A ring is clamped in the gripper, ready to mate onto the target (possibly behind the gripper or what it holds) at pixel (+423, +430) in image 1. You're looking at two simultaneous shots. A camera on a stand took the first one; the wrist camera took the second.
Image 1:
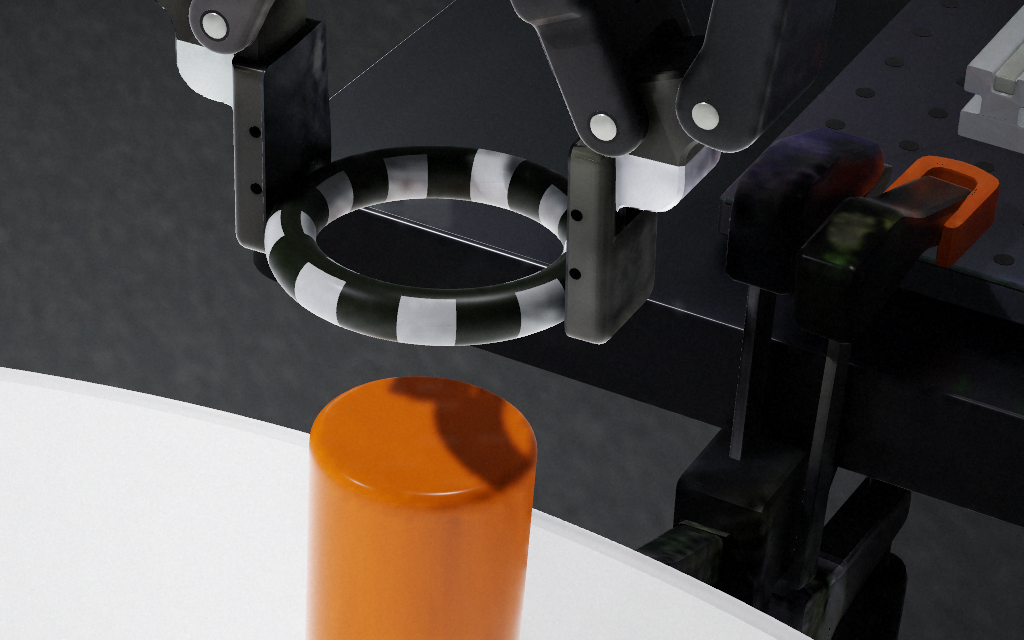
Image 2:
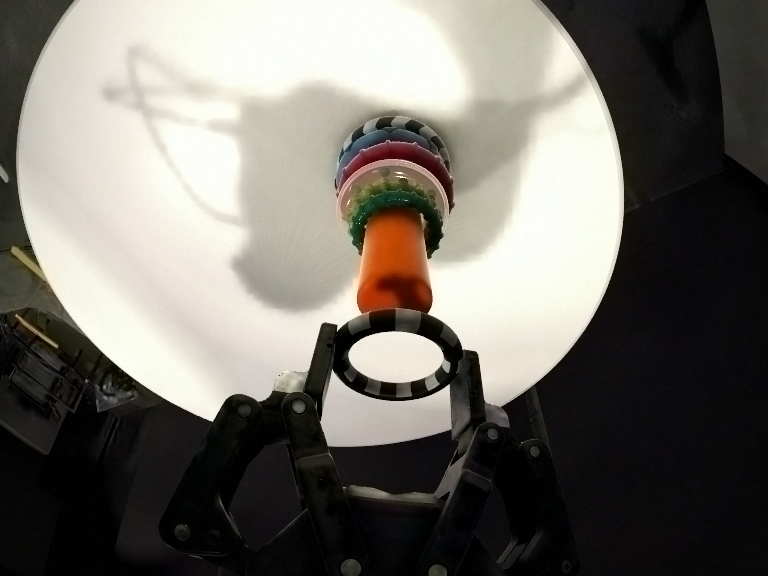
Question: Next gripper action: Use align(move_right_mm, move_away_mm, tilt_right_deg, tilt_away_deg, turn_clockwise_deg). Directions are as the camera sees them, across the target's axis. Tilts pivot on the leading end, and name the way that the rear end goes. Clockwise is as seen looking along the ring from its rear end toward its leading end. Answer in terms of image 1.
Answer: align(-1.0, -1.7, 1, -2, 0)
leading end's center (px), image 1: [439, 266]
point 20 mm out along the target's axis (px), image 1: [429, 334]
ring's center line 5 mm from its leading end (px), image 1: [439, 241]
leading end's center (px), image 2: [396, 352]
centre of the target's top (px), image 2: [394, 305]
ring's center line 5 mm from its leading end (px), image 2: [395, 360]
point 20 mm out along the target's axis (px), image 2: [394, 333]
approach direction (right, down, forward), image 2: [0.02, -0.66, 0.75]
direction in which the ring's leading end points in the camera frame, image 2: [0.04, -0.64, 0.76]
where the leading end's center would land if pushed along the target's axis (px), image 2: [395, 302]
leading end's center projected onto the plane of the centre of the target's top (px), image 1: [429, 425]
